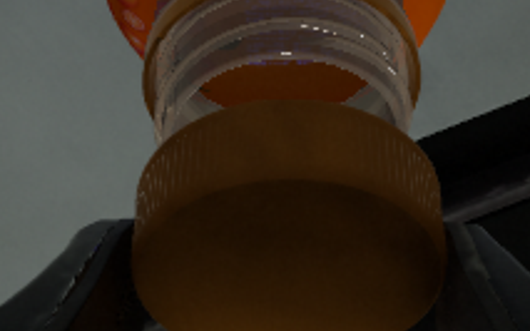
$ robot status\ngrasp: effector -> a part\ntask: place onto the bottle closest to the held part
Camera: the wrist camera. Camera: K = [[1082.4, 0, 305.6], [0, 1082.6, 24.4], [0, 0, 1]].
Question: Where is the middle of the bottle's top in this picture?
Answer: [284, 144]
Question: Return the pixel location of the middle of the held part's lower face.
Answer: [288, 206]
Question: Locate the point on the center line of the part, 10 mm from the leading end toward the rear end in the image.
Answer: [289, 269]
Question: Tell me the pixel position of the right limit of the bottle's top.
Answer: [408, 139]
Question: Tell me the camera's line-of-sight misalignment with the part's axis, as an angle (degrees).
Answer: 49.7°
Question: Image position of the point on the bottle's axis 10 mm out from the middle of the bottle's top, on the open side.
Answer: [286, 201]
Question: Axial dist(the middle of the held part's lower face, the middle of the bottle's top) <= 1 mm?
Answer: no
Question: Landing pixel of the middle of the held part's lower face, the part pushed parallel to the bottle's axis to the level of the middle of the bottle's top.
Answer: [286, 159]
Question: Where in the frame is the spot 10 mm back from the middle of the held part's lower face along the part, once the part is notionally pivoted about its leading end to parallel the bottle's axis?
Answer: [290, 269]
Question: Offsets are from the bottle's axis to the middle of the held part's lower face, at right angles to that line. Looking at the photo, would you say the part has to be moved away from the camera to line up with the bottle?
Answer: No
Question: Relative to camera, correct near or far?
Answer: Near
